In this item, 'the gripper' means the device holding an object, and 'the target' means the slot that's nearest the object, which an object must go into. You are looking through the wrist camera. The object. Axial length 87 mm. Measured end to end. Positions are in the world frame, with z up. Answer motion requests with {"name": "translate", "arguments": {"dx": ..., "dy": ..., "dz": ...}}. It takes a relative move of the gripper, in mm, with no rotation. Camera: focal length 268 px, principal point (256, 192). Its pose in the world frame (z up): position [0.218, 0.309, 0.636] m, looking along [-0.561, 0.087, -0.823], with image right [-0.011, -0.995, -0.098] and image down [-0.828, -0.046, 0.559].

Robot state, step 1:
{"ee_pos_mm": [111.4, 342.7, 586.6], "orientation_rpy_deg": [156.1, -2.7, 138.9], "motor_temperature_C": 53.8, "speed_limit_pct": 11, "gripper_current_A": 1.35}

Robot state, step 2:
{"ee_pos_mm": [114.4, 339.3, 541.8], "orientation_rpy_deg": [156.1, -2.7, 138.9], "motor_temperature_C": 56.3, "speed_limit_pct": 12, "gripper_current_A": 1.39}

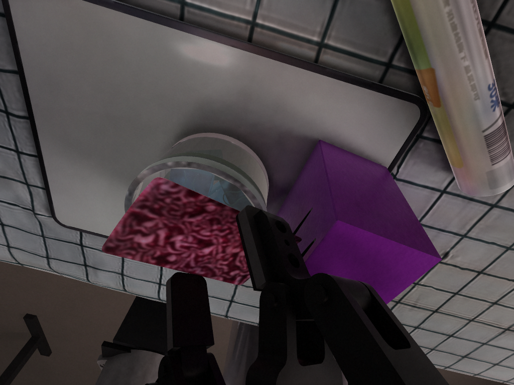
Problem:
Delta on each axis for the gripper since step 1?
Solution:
[3.0, -3.4, -44.8]
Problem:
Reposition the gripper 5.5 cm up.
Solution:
{"name": "translate", "arguments": {"dx": 0.0, "dy": 0.0, "dz": 55.0}}
